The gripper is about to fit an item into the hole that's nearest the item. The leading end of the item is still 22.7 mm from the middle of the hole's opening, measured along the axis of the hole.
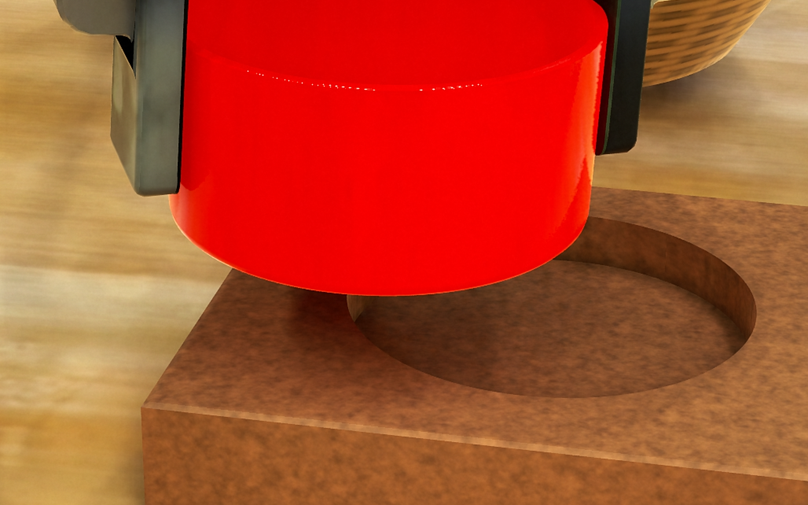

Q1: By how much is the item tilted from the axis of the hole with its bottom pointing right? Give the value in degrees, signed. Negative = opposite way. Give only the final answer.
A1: -1

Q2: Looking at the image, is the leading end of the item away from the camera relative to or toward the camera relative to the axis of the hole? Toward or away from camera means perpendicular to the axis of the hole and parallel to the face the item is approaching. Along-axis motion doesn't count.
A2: toward

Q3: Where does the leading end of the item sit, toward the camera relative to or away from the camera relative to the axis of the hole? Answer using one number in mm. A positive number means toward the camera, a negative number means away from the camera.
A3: 13.7

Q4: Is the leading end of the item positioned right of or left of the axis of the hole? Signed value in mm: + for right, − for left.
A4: -30.3

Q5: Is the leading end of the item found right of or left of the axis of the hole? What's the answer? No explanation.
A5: left
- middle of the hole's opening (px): (551, 297)
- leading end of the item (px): (380, 208)
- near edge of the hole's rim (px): (557, 397)
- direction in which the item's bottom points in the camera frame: [-0.05, 0.92, 0.39]
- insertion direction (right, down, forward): [-0.03, 0.92, 0.40]
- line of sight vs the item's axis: 66 degrees
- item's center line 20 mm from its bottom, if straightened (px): (381, 97)
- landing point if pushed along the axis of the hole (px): (379, 327)
